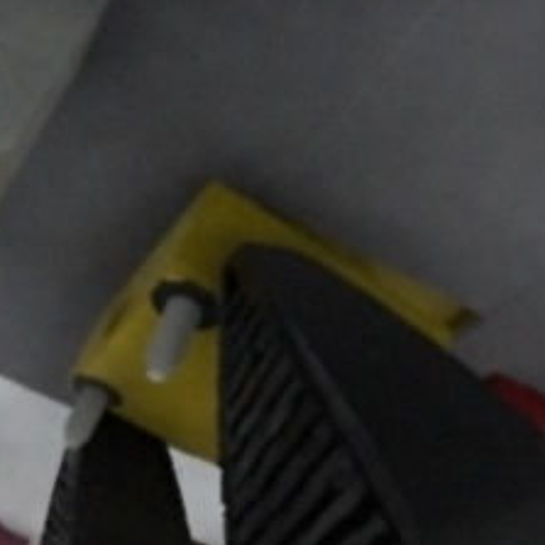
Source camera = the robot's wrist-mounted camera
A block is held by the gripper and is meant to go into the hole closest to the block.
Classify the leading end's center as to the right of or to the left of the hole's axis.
Left

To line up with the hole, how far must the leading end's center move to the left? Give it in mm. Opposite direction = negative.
-8.0

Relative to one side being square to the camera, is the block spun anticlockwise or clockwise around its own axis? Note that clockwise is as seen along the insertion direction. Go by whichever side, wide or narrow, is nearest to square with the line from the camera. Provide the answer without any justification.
Clockwise

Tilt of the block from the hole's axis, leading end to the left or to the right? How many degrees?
6.7 degrees right

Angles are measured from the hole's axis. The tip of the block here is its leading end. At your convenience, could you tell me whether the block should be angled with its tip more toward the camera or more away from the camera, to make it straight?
Toward

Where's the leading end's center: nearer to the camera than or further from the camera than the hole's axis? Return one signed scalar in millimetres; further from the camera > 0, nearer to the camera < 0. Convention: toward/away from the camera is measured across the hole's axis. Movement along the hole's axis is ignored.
-9.6
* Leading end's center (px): x=263, y=319
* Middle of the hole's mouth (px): x=306, y=331
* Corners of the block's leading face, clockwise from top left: x=214, y=174, x=451, y=325, x=296, y=415, x=106, y=308
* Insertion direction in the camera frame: [0.19, -0.66, 0.73]
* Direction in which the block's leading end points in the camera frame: [0.30, -0.62, 0.73]
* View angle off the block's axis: 53.8 degrees
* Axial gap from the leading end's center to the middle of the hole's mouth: 5.2 mm
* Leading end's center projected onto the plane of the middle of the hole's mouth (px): x=267, y=295
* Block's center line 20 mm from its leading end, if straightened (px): x=246, y=420
